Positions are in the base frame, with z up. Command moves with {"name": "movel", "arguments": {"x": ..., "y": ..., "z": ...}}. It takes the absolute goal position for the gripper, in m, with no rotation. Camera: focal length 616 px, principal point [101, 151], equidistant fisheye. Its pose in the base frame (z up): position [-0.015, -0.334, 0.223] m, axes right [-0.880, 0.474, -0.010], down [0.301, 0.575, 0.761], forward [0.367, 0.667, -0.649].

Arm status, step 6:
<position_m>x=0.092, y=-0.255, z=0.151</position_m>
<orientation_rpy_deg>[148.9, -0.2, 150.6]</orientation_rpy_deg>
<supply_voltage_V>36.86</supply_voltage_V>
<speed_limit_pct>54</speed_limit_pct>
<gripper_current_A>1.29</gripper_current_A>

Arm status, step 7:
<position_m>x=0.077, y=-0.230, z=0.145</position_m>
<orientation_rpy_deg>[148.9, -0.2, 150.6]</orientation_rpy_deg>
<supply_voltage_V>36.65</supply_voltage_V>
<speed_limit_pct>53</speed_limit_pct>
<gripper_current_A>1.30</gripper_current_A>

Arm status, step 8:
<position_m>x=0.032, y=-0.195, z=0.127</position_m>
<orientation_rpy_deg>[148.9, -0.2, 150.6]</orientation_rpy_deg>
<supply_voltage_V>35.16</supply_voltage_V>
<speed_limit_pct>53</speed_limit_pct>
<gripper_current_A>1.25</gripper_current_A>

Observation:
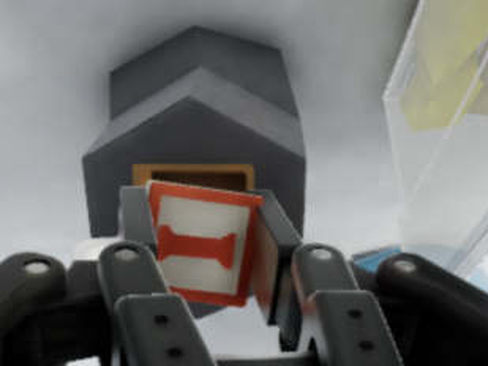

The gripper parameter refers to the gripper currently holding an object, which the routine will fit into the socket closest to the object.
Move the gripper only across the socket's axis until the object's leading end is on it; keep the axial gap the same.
{"name": "movel", "arguments": {"x": 0.032, "y": -0.195, "z": 0.127}}
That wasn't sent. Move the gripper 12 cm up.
{"name": "movel", "arguments": {"x": 0.032, "y": -0.195, "z": 0.247}}
